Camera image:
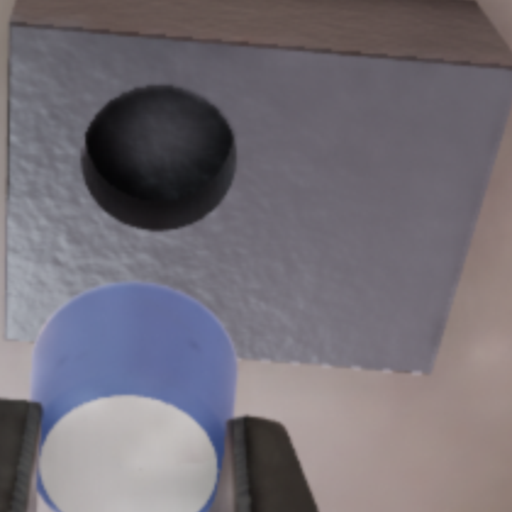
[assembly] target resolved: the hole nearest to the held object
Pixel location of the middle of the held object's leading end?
(134, 371)
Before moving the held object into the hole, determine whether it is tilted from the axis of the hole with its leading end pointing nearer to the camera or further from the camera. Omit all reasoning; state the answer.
further
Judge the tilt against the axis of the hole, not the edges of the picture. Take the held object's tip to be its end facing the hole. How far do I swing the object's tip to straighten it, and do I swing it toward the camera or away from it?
3°, toward the camera
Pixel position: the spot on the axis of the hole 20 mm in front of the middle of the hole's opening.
(158, 231)
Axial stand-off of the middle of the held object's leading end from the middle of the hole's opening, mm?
52.8 mm
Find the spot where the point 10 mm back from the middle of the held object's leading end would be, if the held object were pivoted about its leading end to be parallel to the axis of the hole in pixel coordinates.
(131, 436)
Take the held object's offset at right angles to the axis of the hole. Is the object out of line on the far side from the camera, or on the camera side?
On the camera side, 2.4 mm.
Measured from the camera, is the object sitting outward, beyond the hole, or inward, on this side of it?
Inward
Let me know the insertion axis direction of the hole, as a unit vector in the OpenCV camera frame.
[0.03, -0.60, 0.80]
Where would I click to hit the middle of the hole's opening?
(158, 161)
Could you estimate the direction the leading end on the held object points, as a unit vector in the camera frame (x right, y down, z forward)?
[0.04, -0.56, 0.83]
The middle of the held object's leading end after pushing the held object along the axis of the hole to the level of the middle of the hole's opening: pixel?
(142, 144)
